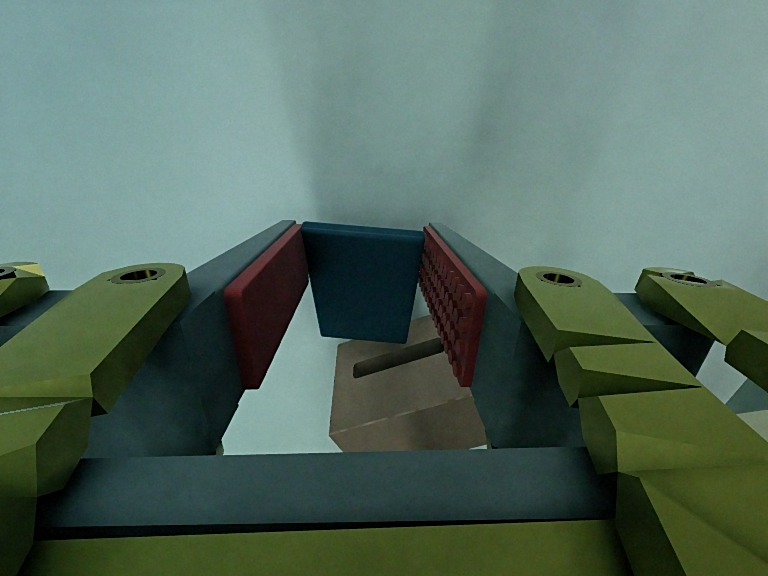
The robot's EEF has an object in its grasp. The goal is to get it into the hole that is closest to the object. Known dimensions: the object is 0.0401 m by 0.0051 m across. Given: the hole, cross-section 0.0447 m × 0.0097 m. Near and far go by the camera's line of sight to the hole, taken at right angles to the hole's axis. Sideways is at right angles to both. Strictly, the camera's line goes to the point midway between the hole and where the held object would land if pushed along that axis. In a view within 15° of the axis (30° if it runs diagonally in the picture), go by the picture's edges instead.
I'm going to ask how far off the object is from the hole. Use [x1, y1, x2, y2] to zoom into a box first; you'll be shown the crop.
[280, 130, 570, 420]
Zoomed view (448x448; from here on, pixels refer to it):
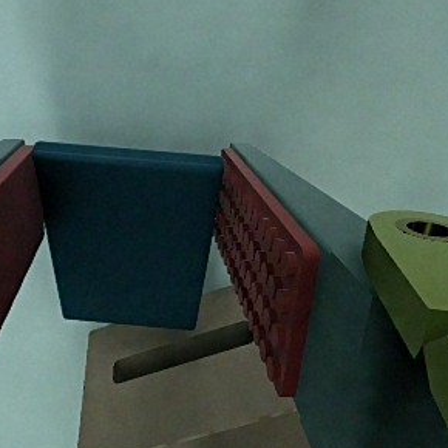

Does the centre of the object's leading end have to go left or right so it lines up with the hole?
Right

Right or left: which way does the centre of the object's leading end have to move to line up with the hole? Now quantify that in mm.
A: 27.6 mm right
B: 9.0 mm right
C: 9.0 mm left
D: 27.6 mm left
B

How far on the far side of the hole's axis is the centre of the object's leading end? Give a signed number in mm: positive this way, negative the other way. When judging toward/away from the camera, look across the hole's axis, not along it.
9.5

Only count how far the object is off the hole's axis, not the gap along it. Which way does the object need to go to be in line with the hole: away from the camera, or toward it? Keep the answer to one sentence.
It needs to go toward the camera.

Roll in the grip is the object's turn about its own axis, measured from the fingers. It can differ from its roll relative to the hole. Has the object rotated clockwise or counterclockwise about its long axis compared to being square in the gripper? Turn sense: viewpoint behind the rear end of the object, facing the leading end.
Clockwise

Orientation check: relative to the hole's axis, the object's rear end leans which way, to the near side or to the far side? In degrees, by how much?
Near side, 22 degrees

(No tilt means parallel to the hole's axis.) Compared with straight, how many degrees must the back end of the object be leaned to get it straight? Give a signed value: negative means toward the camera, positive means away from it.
+22°

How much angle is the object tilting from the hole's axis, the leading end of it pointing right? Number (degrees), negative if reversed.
-16

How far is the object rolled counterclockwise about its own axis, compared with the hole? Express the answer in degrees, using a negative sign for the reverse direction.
-10

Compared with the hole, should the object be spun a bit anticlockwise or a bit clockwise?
anticlockwise
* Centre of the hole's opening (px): (180, 352)
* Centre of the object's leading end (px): (129, 319)
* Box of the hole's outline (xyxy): [112, 318, 255, 385]
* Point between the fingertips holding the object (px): (128, 194)
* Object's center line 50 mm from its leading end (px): (128, 197)
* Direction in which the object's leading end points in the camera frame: [-0.04, 0.67, 0.74]
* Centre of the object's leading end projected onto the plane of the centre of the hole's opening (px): (145, 347)
